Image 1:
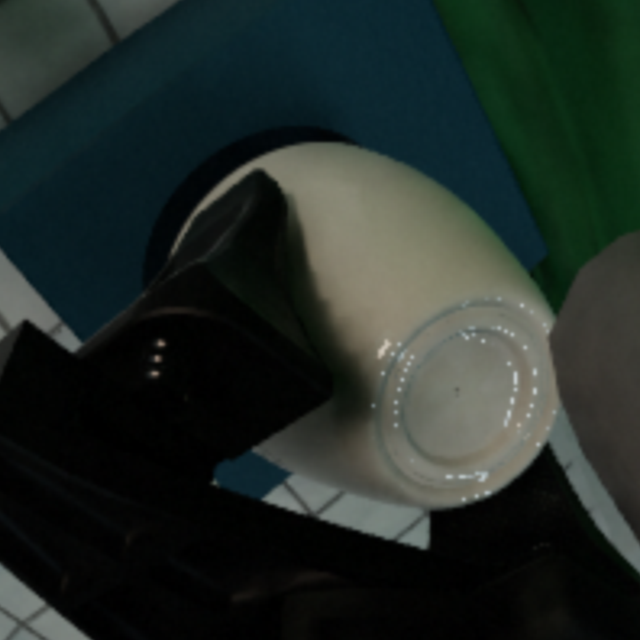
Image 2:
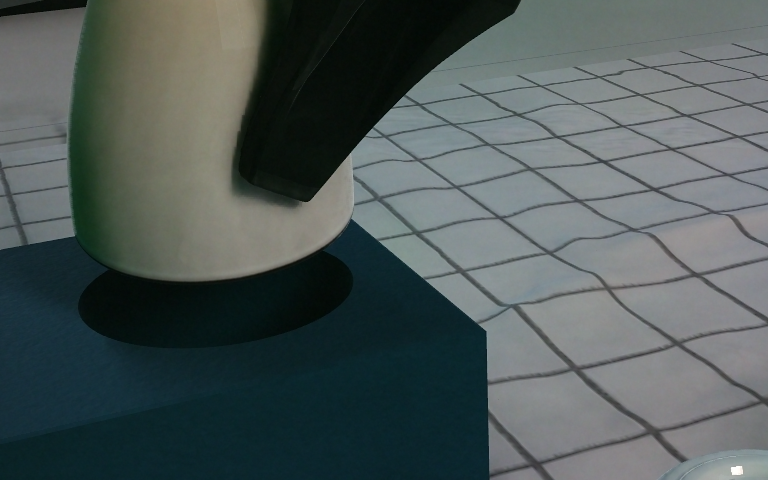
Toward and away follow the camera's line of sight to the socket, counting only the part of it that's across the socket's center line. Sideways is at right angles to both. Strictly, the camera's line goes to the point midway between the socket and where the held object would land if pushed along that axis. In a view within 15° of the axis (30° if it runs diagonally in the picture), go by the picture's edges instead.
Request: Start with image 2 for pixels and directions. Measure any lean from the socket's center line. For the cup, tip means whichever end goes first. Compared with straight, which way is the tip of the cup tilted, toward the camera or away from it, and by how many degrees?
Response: Away from the camera, 11°
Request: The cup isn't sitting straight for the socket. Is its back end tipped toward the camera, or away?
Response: Toward
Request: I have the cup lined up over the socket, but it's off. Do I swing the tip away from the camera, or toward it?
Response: Toward the camera.
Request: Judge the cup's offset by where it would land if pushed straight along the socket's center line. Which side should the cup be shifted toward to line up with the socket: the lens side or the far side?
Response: the far side
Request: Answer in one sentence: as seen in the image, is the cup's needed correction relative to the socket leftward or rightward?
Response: Its needed correction is leftward.
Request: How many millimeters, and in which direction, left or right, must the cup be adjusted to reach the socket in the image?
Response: 1.6 mm, left
